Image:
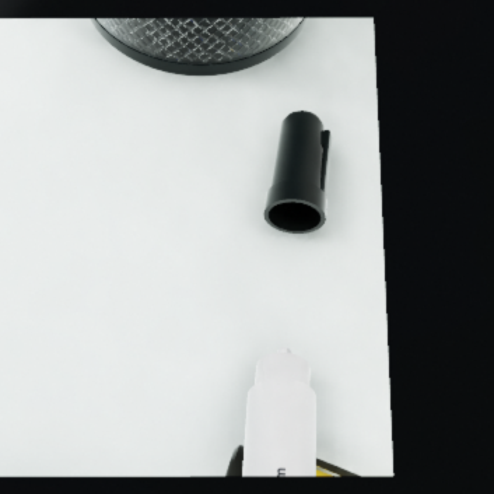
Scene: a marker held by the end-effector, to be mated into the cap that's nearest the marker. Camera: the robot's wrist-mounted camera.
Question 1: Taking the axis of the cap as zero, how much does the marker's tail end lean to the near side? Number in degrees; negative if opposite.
+11
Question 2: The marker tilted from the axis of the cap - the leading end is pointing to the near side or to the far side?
Far side
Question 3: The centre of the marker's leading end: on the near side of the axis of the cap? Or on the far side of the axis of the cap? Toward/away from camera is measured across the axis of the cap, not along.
Far side
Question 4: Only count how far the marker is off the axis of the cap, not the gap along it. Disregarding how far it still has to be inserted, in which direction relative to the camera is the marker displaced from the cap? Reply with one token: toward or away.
away
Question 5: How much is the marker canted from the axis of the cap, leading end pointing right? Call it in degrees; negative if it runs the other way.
-3
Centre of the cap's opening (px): [294, 217]
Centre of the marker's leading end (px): [284, 348]
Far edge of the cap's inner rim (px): [293, 231]
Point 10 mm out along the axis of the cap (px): [291, 249]
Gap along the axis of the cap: 34.8 mm
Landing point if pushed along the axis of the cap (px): [294, 227]
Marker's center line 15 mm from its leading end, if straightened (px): [279, 409]
